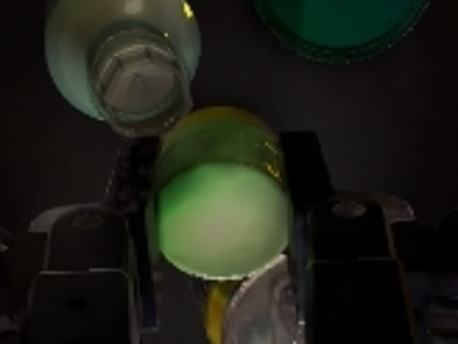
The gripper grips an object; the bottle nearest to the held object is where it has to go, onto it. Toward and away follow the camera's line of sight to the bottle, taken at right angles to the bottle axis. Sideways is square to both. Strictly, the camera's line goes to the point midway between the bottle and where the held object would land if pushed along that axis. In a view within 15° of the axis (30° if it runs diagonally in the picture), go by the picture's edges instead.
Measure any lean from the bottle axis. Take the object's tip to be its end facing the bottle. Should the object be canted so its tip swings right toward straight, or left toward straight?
Left

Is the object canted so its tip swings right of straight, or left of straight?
Right

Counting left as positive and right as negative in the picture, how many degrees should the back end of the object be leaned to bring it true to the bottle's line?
-12°

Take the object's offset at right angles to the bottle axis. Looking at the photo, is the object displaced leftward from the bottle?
No

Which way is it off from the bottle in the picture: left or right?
Right

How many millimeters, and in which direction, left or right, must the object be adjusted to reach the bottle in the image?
5.8 mm, left

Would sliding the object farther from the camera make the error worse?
Yes

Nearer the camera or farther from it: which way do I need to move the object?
Nearer the camera.

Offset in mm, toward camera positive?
-9.6 mm
